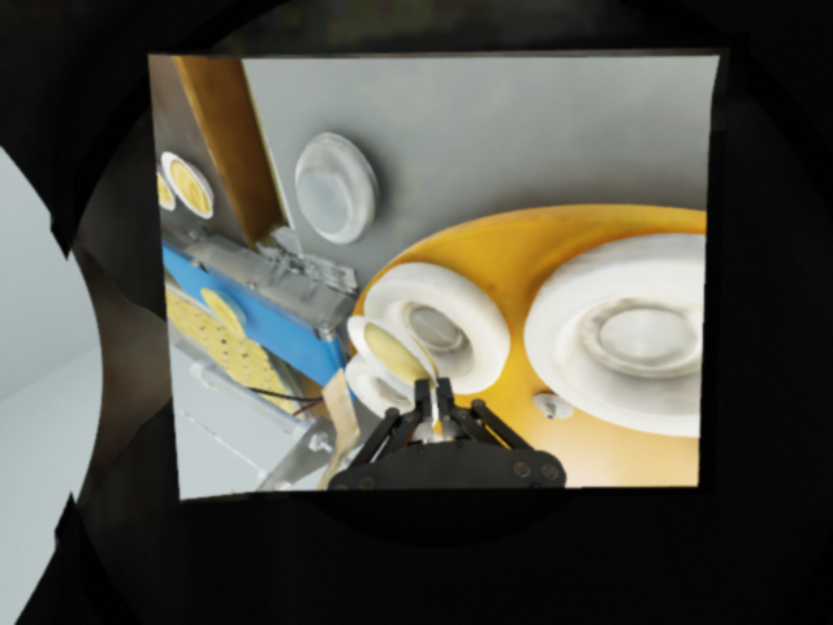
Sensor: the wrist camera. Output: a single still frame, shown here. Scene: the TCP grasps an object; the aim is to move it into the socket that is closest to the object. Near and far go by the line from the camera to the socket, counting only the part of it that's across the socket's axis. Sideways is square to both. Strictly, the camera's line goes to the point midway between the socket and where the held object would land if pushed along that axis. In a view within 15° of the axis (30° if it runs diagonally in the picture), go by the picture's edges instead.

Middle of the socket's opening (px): x=426, y=343
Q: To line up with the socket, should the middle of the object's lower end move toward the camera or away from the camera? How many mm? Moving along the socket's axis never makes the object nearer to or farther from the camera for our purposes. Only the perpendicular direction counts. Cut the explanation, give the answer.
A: Away, 1.6 mm
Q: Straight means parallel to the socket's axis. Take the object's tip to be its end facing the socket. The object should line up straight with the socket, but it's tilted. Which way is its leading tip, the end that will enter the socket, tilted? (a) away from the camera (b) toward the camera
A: b
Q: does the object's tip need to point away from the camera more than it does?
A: yes
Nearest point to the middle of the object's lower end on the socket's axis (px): x=416, y=357
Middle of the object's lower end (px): x=405, y=347
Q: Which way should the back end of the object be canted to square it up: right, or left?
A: It should be canted right.
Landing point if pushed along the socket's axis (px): x=415, y=333
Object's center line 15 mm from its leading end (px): x=390, y=363
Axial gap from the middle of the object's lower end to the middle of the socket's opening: 13.6 mm
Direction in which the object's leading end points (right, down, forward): [0.61, -0.62, 0.49]
